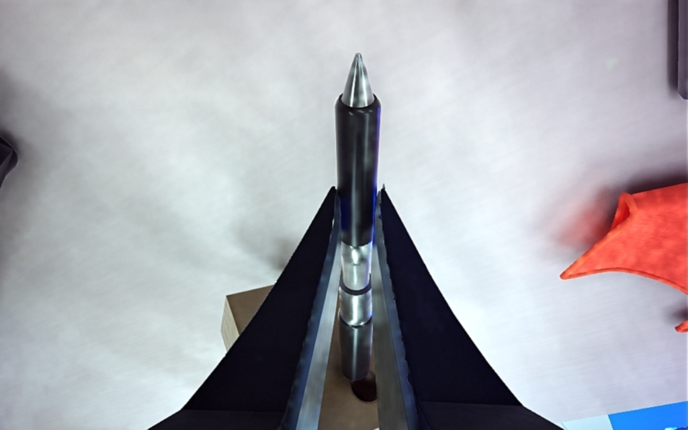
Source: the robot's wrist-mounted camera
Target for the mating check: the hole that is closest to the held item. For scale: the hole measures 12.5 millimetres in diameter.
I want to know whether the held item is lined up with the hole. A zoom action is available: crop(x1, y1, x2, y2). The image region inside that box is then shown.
crop(300, 310, 410, 420)
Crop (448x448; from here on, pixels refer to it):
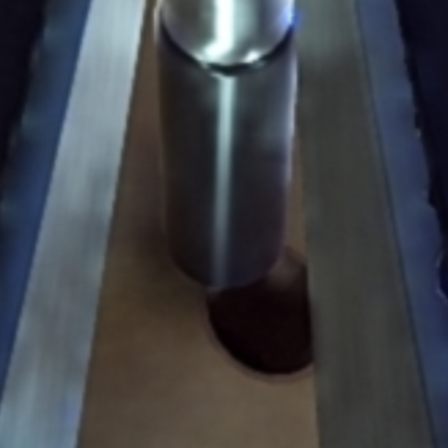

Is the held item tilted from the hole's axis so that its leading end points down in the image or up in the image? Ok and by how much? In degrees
1 degree down

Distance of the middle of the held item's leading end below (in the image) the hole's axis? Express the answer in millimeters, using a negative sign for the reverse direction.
-6.2

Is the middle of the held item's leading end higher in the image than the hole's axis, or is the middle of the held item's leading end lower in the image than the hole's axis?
higher

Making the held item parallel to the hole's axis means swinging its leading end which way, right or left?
left

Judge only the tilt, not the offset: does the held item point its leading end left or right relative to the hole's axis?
right

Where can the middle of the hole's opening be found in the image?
(269, 309)

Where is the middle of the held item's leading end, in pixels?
(224, 235)

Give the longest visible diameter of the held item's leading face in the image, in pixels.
123

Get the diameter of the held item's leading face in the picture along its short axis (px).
115

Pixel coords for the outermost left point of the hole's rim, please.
(206, 302)

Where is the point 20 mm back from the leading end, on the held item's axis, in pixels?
(225, 131)

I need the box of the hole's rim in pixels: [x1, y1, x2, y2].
[206, 247, 330, 375]

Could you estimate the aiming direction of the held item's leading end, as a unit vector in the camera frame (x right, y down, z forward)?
[0.01, 0.71, 0.71]

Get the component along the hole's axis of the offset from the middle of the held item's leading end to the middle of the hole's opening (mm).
1.6

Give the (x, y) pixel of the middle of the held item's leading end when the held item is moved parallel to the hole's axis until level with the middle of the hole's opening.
(220, 242)

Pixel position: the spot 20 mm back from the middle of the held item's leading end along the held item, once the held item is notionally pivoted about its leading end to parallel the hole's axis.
(288, 138)
